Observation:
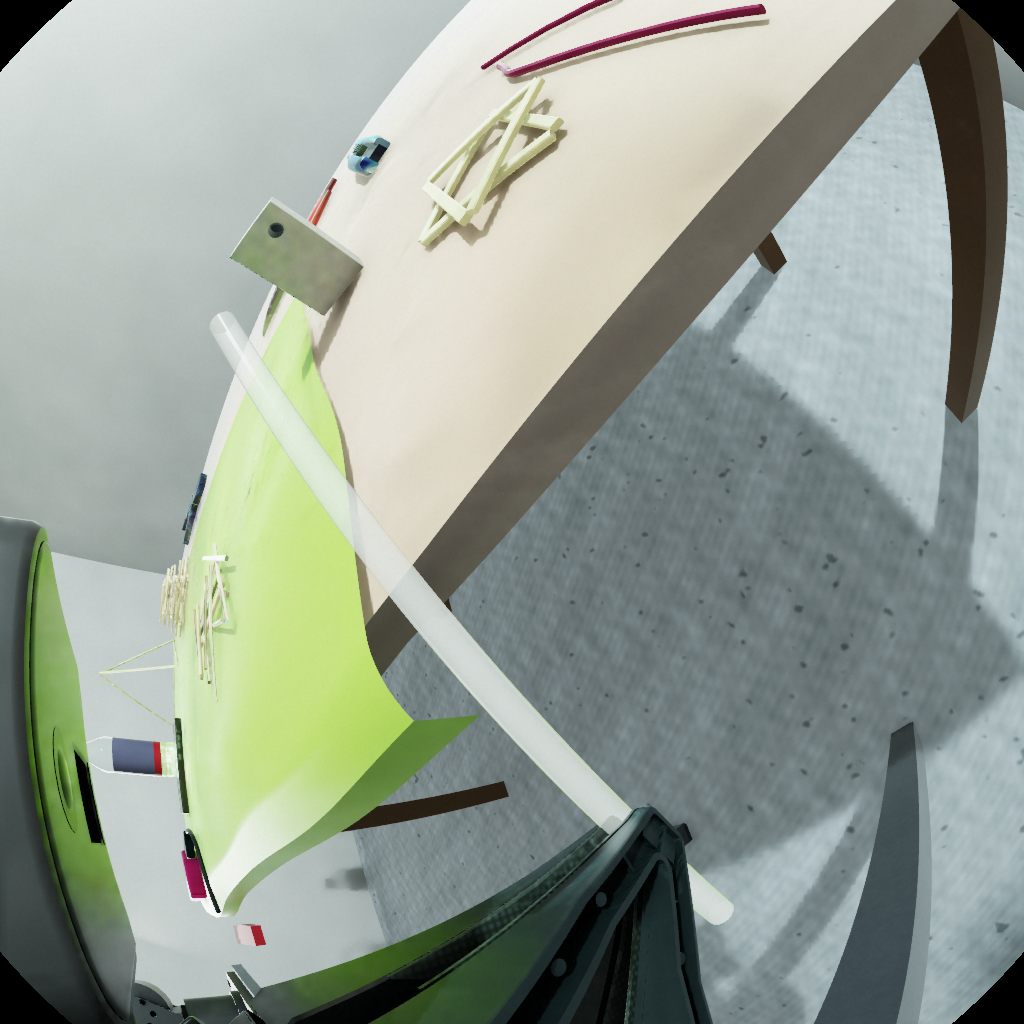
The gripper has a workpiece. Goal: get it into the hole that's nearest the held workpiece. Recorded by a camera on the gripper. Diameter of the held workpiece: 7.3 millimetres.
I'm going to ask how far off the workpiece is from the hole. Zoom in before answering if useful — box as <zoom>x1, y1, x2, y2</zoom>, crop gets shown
<zoom>80, 180, 340, 440</zoom>
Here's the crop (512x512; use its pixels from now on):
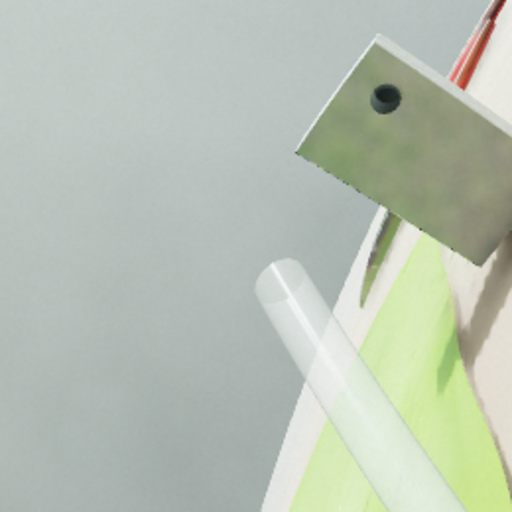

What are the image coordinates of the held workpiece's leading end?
[279, 281]

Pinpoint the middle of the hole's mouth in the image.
[385, 99]

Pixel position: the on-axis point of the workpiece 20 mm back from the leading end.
[336, 374]

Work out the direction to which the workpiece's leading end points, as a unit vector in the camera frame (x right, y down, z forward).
[-0.65, -0.76, 0.10]

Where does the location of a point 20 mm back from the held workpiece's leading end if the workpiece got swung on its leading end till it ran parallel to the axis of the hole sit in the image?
[257, 343]

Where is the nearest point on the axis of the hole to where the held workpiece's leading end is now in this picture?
[341, 260]

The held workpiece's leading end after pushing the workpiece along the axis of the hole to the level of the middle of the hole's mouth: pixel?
[351, 108]

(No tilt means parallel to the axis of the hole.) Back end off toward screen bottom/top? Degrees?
Toward screen bottom, 26°

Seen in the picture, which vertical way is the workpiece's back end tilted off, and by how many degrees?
Down, 26°

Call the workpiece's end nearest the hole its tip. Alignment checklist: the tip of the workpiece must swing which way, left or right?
right

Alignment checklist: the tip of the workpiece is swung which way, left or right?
left

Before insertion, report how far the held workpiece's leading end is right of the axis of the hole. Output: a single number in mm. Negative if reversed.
-9.0

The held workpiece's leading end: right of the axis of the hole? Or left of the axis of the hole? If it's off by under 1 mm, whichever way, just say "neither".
Left
